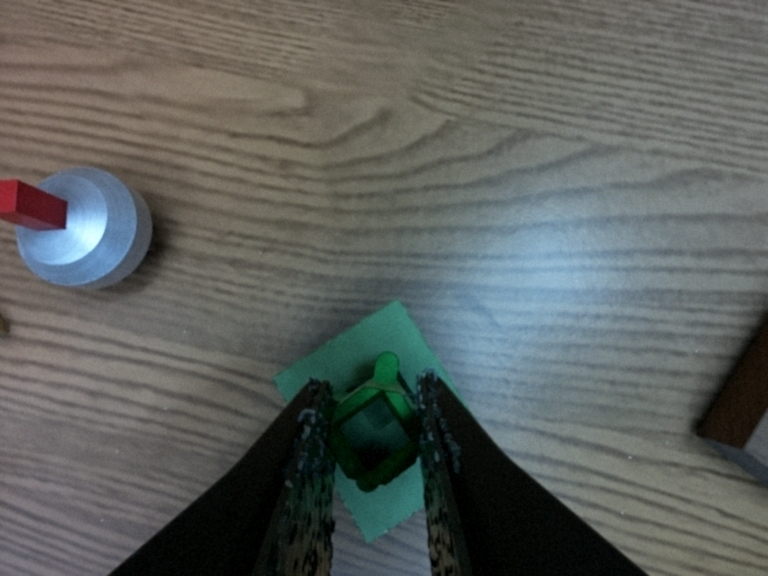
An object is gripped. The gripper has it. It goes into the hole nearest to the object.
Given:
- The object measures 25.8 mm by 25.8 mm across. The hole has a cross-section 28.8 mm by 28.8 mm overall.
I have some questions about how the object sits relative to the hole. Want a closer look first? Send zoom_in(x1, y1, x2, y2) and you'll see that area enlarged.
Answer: zoom_in(230, 280, 510, 560)
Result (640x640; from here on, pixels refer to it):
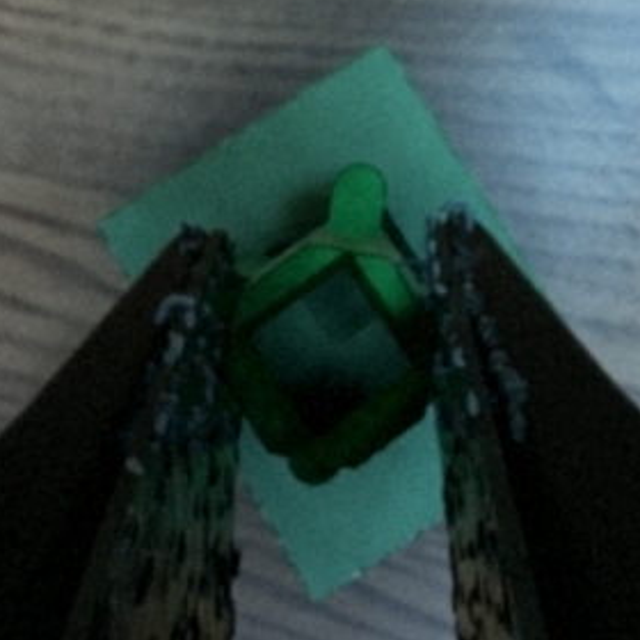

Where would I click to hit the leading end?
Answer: [344, 292]

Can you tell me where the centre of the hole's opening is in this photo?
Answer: [338, 332]

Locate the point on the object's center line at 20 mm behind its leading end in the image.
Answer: [339, 312]

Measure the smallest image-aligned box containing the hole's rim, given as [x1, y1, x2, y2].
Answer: [193, 183, 486, 488]

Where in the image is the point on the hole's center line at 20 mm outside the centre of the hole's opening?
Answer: [331, 367]

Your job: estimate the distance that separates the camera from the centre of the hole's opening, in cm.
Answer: 13.2 cm

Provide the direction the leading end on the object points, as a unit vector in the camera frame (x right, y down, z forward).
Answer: [0.02, 0.17, 0.98]

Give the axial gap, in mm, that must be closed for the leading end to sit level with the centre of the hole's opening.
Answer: Can't tell exactly from nearly end-on: about 0 to 6 mm. A side view would settle it.

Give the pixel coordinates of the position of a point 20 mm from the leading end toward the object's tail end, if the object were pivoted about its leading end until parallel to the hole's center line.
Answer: [338, 319]

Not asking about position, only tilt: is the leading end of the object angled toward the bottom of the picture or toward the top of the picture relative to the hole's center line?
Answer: down

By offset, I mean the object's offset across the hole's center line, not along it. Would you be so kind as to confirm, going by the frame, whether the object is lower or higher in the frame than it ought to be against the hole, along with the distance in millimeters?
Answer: Higher, 5 mm

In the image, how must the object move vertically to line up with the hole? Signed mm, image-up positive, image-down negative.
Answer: -5 mm

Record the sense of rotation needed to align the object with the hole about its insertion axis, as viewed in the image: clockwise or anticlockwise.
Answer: clockwise

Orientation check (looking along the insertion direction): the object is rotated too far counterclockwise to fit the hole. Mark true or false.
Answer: True

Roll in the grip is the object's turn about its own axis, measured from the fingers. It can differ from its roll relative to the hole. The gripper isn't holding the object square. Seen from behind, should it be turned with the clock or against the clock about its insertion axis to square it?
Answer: It should be turned with the clock.

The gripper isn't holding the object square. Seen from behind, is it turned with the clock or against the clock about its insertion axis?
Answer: It's turned against the clock.
